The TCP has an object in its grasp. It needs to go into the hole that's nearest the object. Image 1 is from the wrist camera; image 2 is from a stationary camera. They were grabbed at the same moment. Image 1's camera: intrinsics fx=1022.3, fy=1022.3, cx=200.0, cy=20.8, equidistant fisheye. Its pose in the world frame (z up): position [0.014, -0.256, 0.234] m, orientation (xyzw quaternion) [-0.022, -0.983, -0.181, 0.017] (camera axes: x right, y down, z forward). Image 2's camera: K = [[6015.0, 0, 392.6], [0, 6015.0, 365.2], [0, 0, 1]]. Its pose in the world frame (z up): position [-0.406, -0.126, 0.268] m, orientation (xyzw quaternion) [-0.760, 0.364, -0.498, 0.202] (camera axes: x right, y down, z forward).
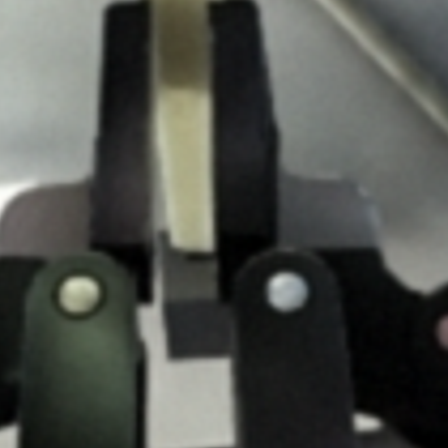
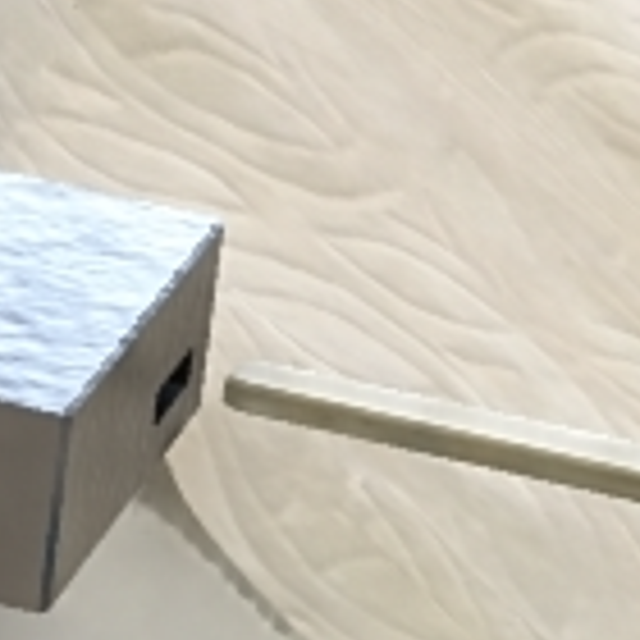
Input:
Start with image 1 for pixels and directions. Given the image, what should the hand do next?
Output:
Turn the object 10 deg counterclockwise, as seen from its rear end. Move the object 3.5 mm right. Then guide it straight in.
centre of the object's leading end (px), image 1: (194, 246)
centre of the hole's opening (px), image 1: (211, 253)
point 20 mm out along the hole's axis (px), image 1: (211, 207)
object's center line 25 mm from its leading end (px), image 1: (192, 186)
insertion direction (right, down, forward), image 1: [0.01, 0.61, 0.79]
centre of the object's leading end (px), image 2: (229, 381)
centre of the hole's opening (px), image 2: (173, 386)
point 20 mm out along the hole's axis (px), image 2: (423, 442)
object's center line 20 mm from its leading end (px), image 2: (478, 437)
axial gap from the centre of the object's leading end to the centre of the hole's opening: 3.6 mm
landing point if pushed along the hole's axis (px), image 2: (185, 371)
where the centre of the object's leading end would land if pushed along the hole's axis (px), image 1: (194, 253)
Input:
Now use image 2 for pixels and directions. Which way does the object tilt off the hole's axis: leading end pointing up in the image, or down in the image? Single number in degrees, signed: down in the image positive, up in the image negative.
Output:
0
